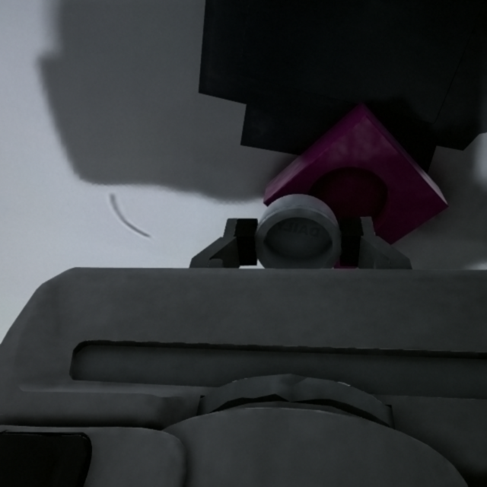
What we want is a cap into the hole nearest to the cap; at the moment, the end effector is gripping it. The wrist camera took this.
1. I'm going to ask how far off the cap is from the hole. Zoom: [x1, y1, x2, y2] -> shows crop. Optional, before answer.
[150, 60, 430, 340]
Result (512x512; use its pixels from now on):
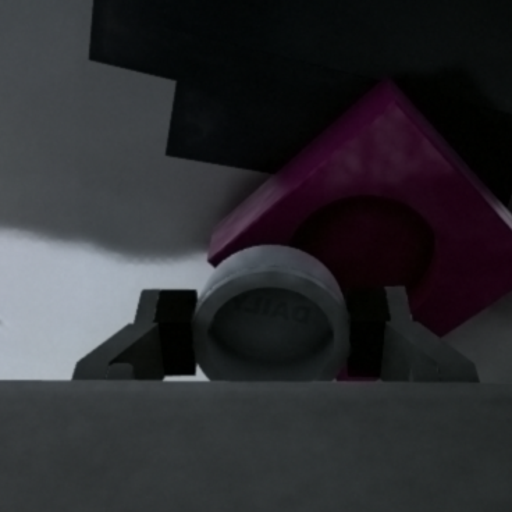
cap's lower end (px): (270, 304)
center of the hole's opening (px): (360, 266)
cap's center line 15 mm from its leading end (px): (269, 334)
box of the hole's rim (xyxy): [284, 195, 440, 330]
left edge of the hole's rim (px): (284, 269)
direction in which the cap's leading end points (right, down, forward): [0.12, -0.53, 0.84]
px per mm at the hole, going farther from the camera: 3.1
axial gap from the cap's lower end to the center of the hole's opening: 14.9 mm
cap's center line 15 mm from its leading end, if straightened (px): (268, 334)
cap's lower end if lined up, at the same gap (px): (364, 292)
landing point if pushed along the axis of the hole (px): (272, 278)
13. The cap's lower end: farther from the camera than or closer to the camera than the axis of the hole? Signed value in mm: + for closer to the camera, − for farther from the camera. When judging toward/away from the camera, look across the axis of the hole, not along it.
-2.6
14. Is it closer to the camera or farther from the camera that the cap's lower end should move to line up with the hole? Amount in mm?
closer, 2.6 mm
